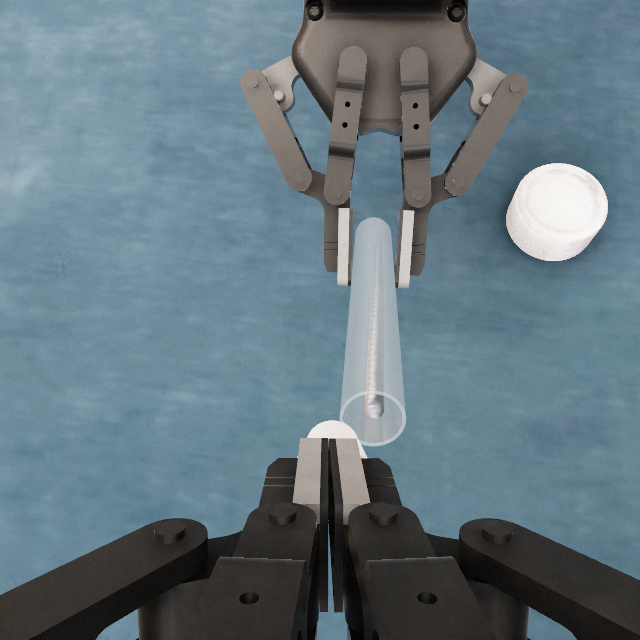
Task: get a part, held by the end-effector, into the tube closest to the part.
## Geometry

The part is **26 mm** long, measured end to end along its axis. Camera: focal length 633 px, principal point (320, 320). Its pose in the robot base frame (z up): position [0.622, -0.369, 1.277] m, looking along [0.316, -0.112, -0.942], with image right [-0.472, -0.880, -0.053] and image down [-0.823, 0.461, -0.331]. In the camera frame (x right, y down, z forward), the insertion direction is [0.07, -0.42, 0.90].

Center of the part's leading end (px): (332, 445)
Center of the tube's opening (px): (372, 419)
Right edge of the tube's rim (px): (402, 421)
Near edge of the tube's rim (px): (374, 394)
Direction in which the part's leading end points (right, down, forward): [0.02, -0.16, 0.99]
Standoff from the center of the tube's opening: 20.4 mm
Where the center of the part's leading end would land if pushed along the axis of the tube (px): (335, 406)
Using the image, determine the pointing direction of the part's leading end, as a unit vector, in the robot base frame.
[0.44, -0.20, -0.88]
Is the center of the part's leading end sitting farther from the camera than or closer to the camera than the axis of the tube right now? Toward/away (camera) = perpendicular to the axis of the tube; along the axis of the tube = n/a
Closer
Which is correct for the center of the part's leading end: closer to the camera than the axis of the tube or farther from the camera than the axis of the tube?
Closer
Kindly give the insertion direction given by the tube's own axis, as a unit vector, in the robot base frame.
[0.60, -0.36, -0.72]
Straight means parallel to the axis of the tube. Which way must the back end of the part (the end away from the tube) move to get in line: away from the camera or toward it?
Away from the camera
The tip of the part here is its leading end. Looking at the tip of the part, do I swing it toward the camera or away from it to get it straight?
Toward
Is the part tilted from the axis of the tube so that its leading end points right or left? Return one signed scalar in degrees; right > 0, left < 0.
-3
